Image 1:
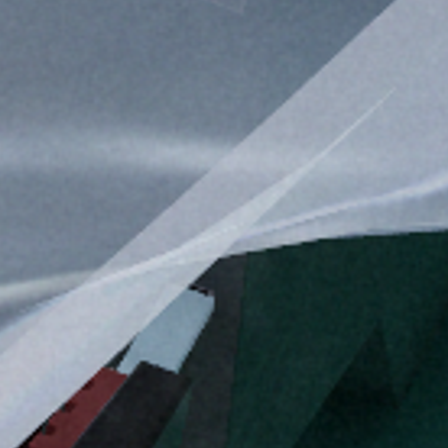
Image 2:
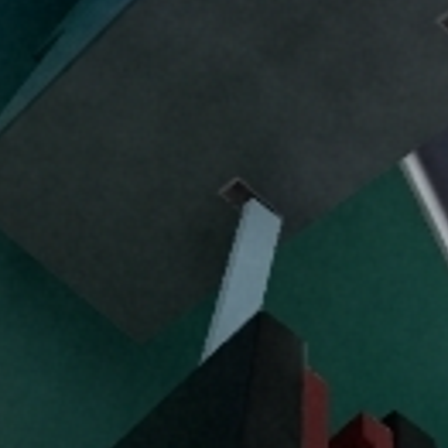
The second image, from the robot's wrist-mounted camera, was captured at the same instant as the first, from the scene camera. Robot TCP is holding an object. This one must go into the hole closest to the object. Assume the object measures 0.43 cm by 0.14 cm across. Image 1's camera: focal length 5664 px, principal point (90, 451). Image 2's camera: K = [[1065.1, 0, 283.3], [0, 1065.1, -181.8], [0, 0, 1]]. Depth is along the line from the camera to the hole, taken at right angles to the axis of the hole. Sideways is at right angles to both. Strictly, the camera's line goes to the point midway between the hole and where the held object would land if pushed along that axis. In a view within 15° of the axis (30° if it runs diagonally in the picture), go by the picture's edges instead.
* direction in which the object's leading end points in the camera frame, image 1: [0.37, -0.64, 0.67]
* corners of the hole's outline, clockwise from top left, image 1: (145, 267), (208, 292), (205, 318), (142, 293)
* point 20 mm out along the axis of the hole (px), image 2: (189, 353)
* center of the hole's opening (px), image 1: (175, 292)
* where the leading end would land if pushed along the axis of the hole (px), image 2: (264, 210)
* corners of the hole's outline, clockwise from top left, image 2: (222, 193), (238, 180), (278, 214), (261, 227)
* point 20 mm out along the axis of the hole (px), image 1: (70, 438)
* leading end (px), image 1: (190, 295)
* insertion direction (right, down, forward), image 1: [0.45, -0.63, 0.63]
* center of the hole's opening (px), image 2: (250, 204)
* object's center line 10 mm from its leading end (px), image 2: (244, 285)
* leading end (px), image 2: (263, 211)

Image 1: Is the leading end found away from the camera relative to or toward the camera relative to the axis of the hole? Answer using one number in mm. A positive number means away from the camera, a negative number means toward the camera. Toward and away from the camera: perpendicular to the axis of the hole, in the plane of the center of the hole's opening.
-1.1

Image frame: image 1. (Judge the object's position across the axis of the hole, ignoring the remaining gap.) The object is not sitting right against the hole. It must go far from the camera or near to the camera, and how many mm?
Far from the camera, by 1.1 mm.
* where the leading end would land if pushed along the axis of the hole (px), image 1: (191, 294)
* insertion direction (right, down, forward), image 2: [0.26, -0.40, 0.88]

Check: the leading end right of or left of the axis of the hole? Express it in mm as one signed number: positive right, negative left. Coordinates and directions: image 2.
1.7

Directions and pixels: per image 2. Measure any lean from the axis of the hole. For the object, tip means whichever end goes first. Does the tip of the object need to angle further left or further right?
Further right
